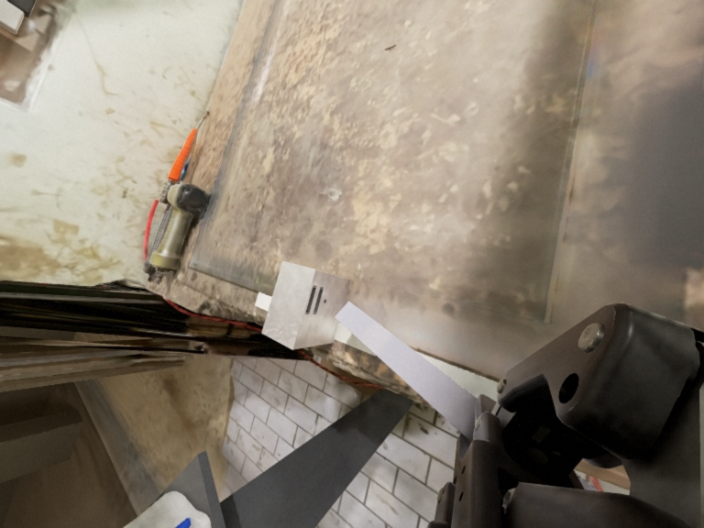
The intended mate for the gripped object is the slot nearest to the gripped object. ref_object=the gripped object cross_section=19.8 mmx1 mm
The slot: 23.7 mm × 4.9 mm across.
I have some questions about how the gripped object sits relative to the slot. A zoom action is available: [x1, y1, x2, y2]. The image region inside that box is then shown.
[310, 220, 460, 370]
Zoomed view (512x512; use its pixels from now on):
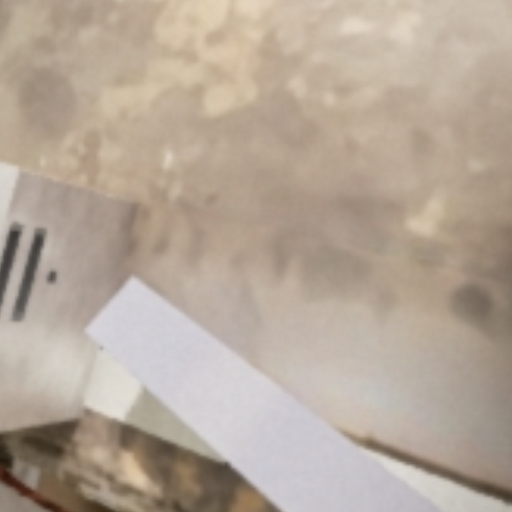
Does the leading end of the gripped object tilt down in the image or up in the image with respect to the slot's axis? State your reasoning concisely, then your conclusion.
Leading end at [109, 303]
50 mm back along its center line: [237, 410]
If it were straight, that would be at [279, 362]
The difference has a component of 57.9 px down in the image
At about 4.43 px/mm, that's 57.9 / 4.43 = 13.1 mm
Its rear end leans asin(13.1 / 50) = 15° that way, so its leading end points up in the image
So: up
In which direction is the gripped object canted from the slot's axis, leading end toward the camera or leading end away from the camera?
away
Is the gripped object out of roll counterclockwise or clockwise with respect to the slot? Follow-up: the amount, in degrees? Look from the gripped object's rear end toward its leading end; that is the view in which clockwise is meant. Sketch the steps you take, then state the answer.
Across its leading end, its midline runs from [84, 331] to [133, 277]
Matched to the slot, that would run from [94, 335] to [124, 271]
So it's rolled about 25° clockwise
So: 25 deg clockwise
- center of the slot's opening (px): [29, 274]
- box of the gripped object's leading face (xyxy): [84, 276, 134, 332]
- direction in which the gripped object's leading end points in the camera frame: [-0.61, -0.34, 0.72]
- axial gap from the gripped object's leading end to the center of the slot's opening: 29.0 mm
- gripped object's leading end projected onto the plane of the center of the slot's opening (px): [28, 276]
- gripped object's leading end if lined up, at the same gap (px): [110, 302]
